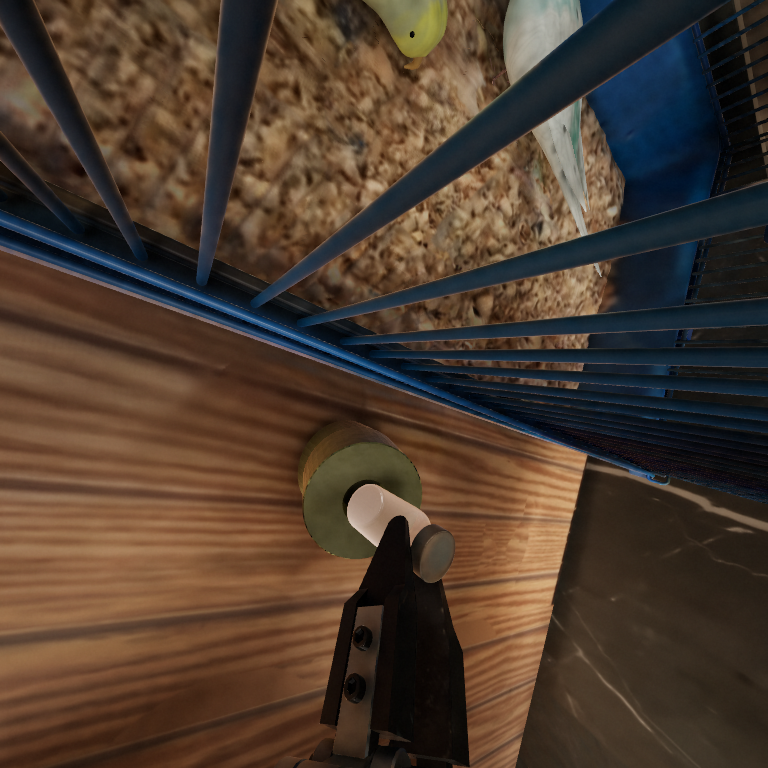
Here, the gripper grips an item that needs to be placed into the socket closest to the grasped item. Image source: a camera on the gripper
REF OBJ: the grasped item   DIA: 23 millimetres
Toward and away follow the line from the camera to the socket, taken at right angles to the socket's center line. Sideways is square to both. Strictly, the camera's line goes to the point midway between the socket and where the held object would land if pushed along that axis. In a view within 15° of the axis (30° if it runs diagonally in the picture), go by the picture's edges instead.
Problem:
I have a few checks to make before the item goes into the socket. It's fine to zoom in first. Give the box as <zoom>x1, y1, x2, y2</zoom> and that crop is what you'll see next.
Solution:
<zoom>260, 440, 450, 630</zoom>
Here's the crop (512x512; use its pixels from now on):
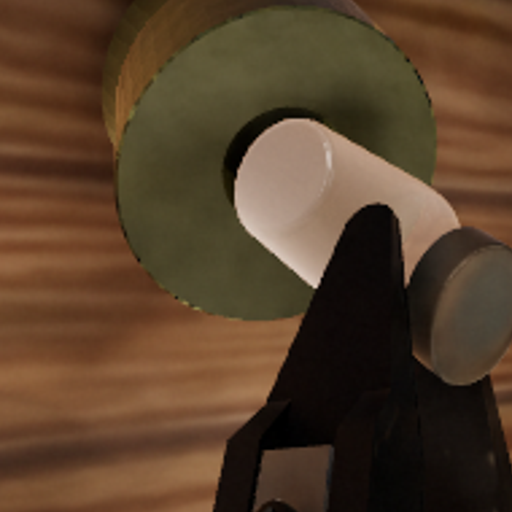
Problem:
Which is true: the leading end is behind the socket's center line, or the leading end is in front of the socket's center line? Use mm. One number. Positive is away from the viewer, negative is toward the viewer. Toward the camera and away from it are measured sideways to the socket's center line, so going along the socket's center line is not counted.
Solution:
-1.7
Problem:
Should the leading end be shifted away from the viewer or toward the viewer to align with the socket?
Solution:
away
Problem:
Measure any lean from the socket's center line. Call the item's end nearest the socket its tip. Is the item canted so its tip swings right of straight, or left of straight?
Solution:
Left
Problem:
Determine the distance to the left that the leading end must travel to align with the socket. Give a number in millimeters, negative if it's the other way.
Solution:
-0.7
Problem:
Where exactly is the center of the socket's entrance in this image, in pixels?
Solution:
[284, 167]
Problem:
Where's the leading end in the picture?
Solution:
[283, 175]
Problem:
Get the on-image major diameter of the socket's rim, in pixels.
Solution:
128
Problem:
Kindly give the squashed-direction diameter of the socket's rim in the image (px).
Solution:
112
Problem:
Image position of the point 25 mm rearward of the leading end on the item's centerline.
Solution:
[364, 232]
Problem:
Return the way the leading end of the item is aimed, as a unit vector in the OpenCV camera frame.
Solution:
[-0.59, -0.06, 0.80]
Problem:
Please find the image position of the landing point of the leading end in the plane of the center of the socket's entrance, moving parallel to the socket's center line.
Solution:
[278, 161]
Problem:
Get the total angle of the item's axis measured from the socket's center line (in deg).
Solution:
22
